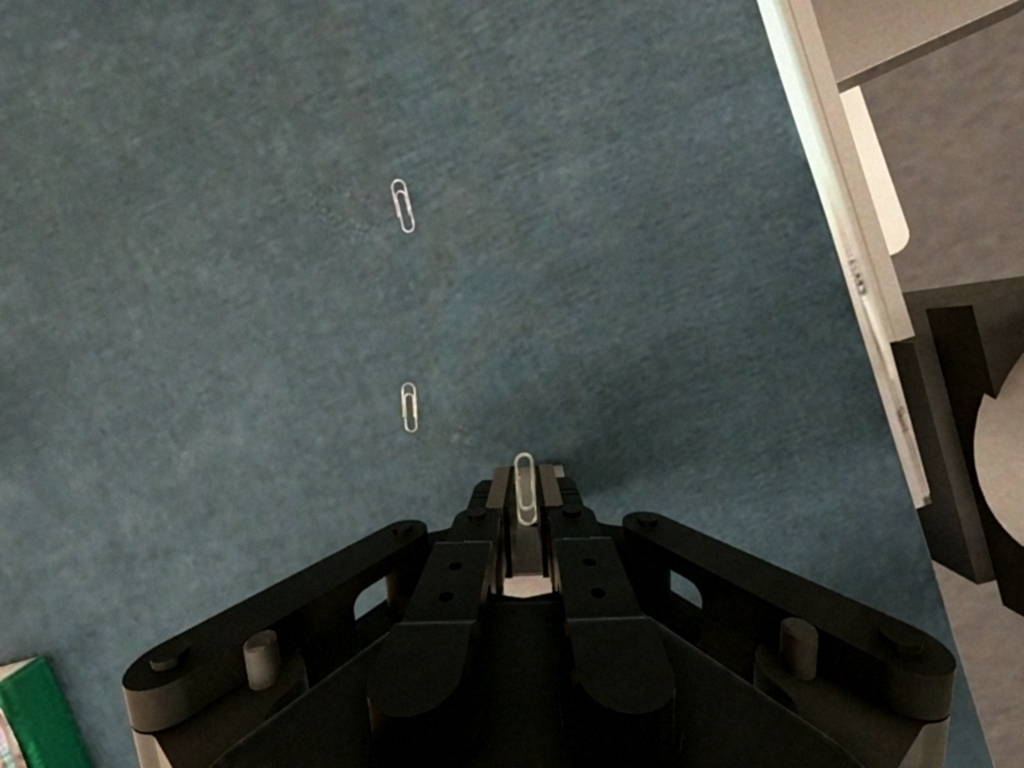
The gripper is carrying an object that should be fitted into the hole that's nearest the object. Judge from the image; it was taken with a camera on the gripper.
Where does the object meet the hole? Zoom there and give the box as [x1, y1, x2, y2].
[470, 450, 580, 560]
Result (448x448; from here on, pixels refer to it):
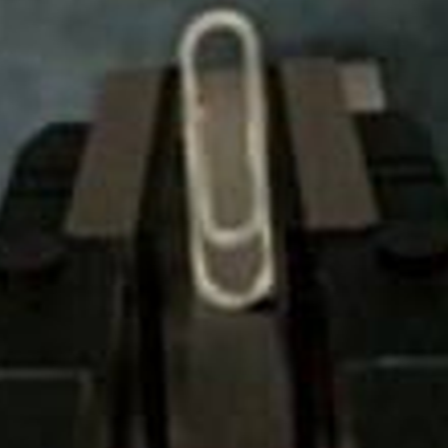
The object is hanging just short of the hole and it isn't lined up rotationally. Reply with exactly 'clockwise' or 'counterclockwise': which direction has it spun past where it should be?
counterclockwise
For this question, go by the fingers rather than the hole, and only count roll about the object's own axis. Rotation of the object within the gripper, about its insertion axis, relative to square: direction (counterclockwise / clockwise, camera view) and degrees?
counterclockwise, 16°
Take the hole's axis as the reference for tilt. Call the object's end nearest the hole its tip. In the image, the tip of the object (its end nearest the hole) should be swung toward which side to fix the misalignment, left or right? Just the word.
right
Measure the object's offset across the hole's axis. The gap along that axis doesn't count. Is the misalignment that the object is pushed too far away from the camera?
No
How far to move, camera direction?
2.3 mm away from the camera.
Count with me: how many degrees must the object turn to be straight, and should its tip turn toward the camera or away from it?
5 degrees, toward the camera.
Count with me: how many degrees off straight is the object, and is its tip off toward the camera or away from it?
5 degrees, away from the camera.
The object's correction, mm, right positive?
6.1 mm
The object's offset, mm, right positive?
-6.1 mm
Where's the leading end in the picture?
(237, 304)
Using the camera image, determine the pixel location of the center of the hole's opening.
(302, 303)
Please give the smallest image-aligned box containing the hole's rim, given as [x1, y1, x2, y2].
[248, 293, 357, 313]
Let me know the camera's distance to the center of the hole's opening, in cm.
16.9 cm
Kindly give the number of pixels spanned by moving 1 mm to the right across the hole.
10.6
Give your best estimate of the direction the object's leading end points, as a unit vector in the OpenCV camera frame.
[0.05, 0.98, 0.17]
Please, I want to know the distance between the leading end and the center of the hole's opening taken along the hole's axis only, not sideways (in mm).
1.4
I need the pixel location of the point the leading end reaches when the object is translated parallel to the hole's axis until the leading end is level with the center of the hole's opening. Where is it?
(238, 318)
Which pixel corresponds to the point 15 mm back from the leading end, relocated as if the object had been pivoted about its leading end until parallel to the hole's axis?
(224, 148)
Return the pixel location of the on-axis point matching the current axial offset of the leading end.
(301, 289)
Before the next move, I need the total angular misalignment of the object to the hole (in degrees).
5
